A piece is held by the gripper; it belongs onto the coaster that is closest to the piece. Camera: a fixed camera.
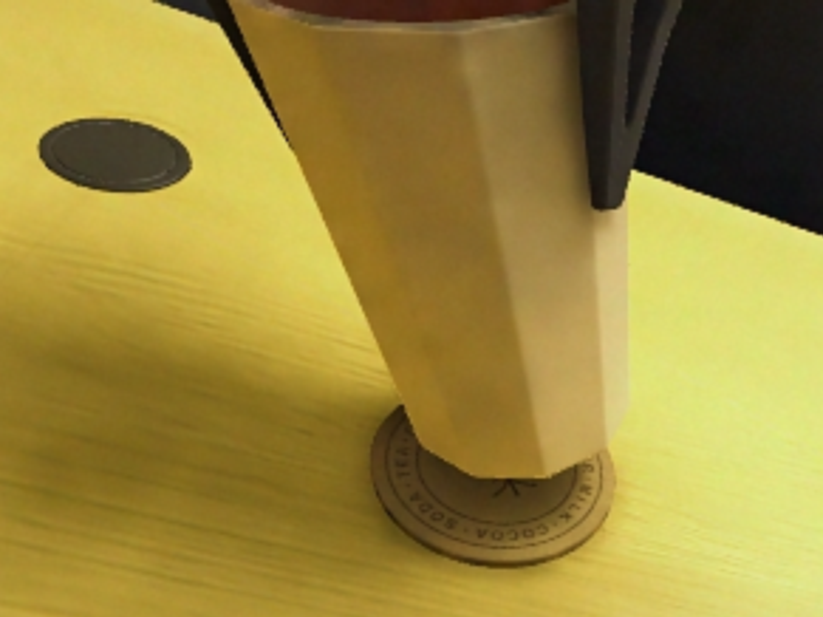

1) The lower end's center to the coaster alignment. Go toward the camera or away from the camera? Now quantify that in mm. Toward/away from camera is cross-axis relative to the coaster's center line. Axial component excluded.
5 mm toward
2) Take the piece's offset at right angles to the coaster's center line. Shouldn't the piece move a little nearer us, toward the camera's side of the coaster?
Yes
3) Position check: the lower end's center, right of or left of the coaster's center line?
Right
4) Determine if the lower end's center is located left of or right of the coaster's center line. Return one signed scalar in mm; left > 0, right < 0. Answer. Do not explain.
-10
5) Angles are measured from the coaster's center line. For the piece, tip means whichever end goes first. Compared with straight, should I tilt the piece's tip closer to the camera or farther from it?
Farther from the camera.
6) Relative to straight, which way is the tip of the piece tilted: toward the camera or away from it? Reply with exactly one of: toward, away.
toward
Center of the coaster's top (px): (499, 462)
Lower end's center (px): (523, 408)
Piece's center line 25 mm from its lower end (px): (508, 341)
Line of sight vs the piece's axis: 55.5°
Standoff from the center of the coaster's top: 24 mm
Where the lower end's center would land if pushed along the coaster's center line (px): (523, 456)
